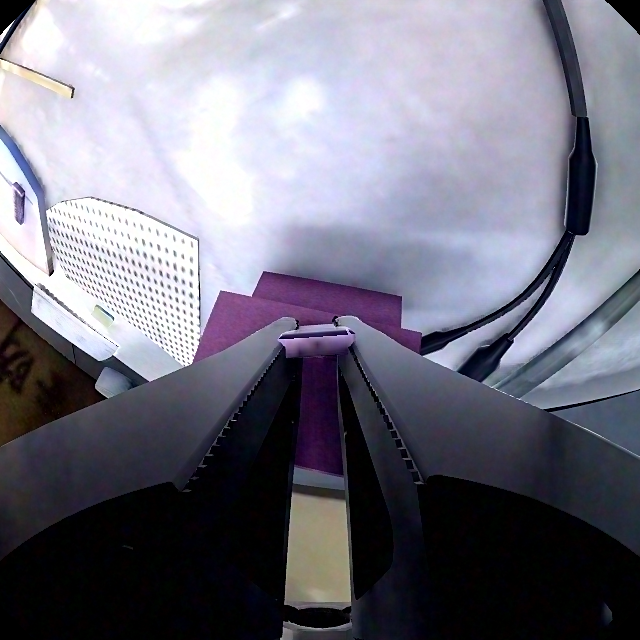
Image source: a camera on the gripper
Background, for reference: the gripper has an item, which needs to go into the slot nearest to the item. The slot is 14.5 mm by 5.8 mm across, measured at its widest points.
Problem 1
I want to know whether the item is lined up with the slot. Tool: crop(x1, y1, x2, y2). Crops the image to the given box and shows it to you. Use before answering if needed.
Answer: crop(160, 150, 420, 410)
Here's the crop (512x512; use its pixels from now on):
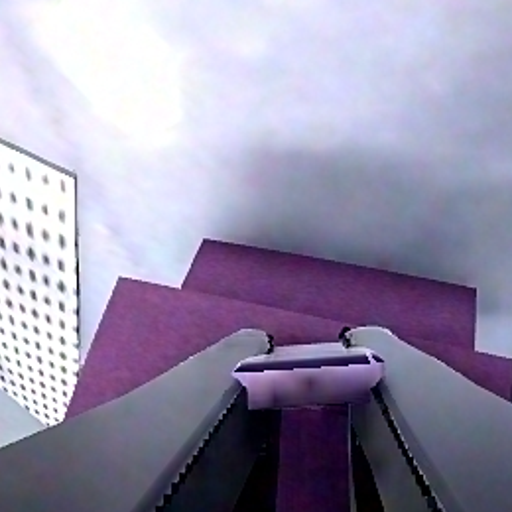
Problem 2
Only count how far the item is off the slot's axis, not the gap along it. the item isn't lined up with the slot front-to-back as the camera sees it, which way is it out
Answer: back, away from the camera
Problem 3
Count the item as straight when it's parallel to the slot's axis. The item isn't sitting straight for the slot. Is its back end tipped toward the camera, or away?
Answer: Toward
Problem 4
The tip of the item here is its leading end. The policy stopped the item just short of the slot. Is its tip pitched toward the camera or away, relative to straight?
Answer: Its tip is pitched away from the camera.
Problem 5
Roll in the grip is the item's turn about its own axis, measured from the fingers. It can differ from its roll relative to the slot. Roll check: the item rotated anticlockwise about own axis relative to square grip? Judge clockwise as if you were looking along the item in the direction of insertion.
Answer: yes
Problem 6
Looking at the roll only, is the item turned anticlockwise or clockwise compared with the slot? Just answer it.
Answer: anticlockwise
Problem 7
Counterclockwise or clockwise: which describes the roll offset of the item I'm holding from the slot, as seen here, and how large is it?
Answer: Counterclockwise, 17°.
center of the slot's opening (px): (314, 390)
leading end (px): (314, 357)
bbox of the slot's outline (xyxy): [262, 362, 366, 419]
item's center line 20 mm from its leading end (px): (312, 367)
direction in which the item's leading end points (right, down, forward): [0.01, -0.01, 1.00]
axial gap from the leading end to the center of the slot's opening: 3.8 mm
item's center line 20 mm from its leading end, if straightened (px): (315, 290)
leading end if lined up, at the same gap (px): (315, 381)
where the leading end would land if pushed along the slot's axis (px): (314, 367)
